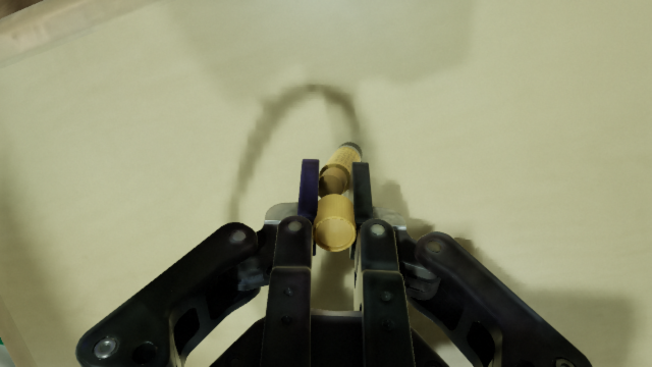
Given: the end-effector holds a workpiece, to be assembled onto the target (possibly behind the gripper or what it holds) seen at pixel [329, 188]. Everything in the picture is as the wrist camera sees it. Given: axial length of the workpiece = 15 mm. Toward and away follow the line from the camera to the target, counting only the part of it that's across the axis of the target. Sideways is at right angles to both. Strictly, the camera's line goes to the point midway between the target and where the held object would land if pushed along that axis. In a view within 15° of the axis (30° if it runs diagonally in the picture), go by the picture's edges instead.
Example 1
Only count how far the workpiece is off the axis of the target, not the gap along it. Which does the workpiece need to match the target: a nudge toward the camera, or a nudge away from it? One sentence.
It needs a nudge toward the camera.
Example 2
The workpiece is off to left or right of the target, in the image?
Right
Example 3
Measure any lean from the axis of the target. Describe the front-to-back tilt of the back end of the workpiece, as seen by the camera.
Leaning away from the camera
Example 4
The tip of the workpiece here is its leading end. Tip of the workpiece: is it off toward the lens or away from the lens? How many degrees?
Toward the lens, 8°
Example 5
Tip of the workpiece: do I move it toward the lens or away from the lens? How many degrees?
Away from the lens, 8°
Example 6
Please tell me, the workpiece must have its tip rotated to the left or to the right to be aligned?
To the right.
